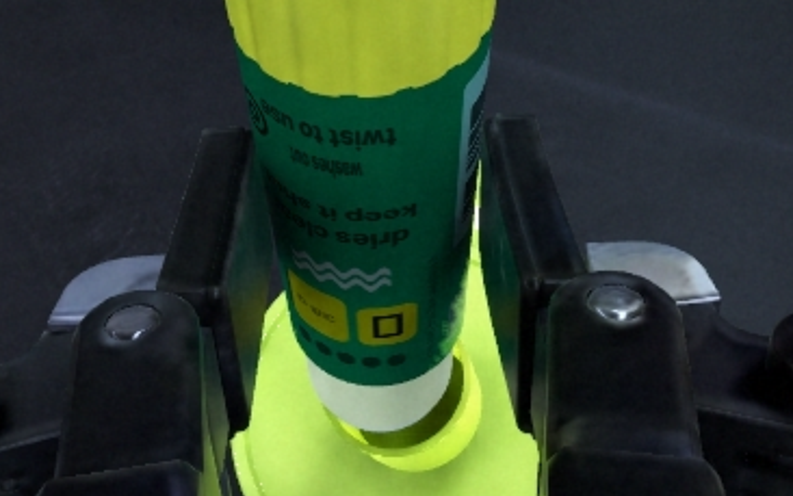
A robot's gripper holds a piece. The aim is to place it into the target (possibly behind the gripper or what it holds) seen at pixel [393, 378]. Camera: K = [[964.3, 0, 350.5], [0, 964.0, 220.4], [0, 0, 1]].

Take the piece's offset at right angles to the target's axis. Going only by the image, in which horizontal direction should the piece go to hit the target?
Rightward
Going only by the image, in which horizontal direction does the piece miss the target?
Leftward
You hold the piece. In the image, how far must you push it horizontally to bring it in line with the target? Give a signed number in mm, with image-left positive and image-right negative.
-2 mm
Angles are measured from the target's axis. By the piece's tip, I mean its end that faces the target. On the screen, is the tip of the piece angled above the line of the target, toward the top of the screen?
No
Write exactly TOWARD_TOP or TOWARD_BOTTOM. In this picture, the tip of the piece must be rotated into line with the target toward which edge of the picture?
TOWARD_TOP
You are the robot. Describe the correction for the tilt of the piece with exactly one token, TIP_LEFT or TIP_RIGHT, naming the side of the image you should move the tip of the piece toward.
TIP_RIGHT
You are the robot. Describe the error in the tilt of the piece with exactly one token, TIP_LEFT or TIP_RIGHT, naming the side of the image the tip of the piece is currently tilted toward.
TIP_LEFT
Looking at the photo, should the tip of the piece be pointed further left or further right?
It should be pointed further right.
